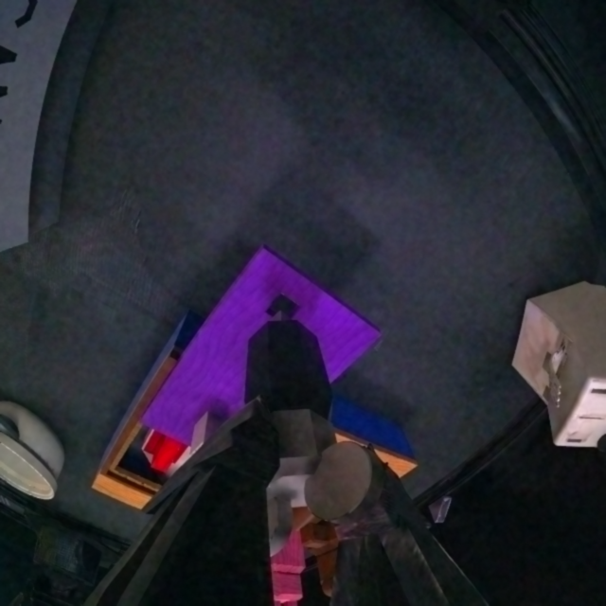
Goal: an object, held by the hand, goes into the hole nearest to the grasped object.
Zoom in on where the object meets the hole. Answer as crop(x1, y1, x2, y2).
crop(210, 260, 330, 380)
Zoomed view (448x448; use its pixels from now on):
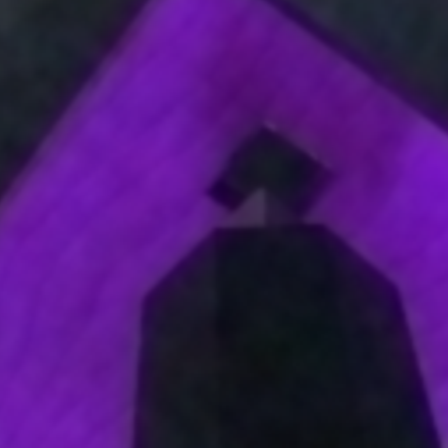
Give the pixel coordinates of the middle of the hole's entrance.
(272, 185)
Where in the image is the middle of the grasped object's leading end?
(261, 222)
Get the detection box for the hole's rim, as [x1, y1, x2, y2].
[205, 123, 340, 243]
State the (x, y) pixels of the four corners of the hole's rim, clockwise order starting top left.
(264, 123), (340, 176), (280, 243), (205, 194)
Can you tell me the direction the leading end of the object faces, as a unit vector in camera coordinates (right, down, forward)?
[-0.11, -0.43, 0.90]
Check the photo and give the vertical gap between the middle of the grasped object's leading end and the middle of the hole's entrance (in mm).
1.1 mm
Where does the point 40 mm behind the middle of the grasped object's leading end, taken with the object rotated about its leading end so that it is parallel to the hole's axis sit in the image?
(280, 440)
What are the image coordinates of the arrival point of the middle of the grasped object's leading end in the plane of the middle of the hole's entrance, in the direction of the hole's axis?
(261, 218)
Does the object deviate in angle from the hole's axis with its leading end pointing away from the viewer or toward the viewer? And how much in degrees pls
Away, 1.7 degrees
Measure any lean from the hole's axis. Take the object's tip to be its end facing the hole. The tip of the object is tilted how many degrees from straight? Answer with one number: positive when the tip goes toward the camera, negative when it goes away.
-1.7°
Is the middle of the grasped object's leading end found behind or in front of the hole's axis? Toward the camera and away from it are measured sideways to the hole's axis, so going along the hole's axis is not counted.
Behind
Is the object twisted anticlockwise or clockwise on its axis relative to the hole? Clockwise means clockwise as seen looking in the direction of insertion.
Clockwise
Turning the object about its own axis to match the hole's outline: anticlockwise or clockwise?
Anticlockwise
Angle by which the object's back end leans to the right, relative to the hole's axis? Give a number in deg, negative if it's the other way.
0.2
